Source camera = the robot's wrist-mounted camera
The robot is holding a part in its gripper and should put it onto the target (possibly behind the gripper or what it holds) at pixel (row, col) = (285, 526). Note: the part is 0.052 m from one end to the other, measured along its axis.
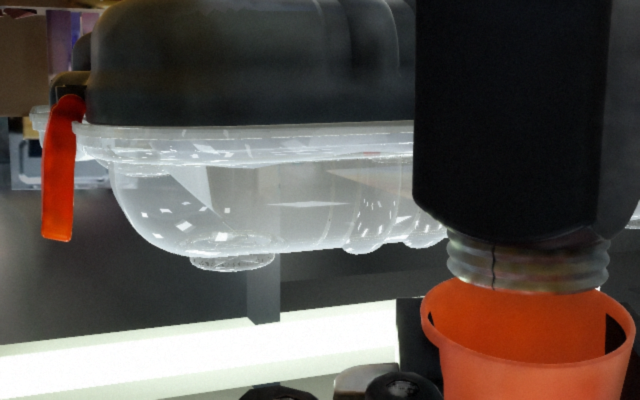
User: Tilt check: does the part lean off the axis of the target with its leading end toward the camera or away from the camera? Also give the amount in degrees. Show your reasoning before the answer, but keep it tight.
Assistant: Leading end at (524, 310)
10 mm back along its center line: (521, 355)
If it were straight, that would be at (522, 358)
The difference has a component of 2.6 px away from the camera
At about 1.81 px/mm, that's 2.6 / 1.81 = 1.4 mm
Its back end leans asin(1.4 / 10) = 8° that way, so its leading end points toward the camera
Final answer: 8° toward
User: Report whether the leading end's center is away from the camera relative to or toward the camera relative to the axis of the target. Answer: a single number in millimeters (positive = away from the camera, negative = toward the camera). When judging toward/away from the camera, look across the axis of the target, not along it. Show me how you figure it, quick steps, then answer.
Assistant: Leading end at (524, 310), target at (526, 285)
Gap along the axis ≈ 4.0 mm
Pushed straight on, it lands at (525, 290)
Its miss has a component of 4.3 px toward the camera
Scale that way ≈ 1.38 px/mm
Offset = 4.3 / 1.38 = 3.1 mm
Final answer: -3.1
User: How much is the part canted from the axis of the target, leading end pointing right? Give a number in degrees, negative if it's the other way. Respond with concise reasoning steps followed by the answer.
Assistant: Leading end at (524, 310)
10 mm back along its center line: (521, 355)
If it were straight, that would be at (522, 358)
The difference has a component of 0.6 px left
At about 5.25 px/mm, that's 0.6 / 5.25 = 0.1 mm
Its back end leans asin(0.1 / 10) = 1° that way, so its leading end points right
Final answer: 1
